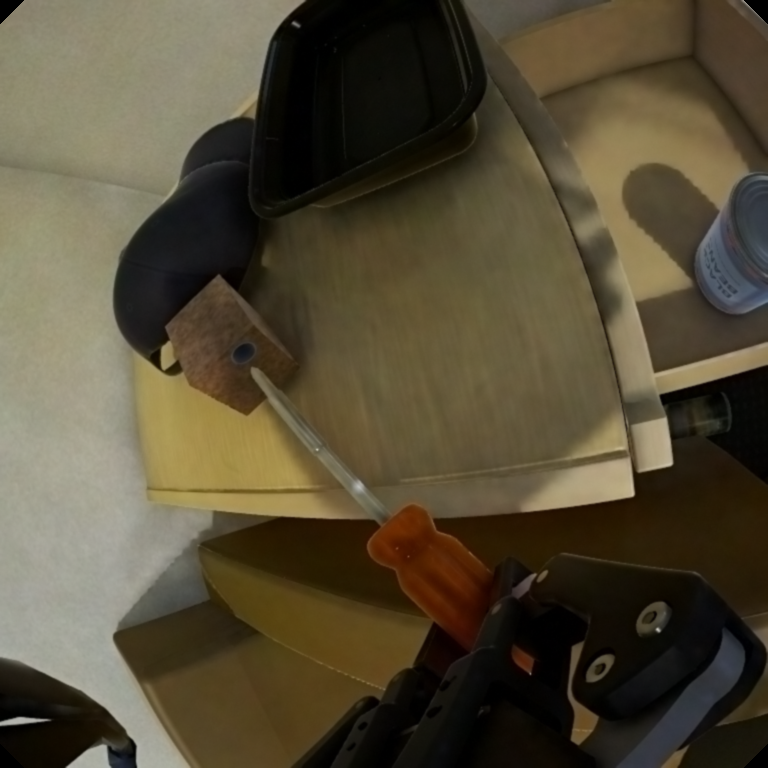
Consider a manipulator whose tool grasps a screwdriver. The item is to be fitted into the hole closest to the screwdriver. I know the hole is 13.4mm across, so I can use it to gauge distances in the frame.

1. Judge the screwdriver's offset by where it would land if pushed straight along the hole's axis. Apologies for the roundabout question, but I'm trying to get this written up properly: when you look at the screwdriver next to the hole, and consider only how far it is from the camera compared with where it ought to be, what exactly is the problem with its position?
It's too close to the camera
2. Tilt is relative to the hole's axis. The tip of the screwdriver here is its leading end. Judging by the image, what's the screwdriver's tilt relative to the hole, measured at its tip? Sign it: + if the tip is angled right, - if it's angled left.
-5°
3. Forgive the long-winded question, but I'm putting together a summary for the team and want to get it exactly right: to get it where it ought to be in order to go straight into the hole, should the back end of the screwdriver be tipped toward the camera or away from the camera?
Toward
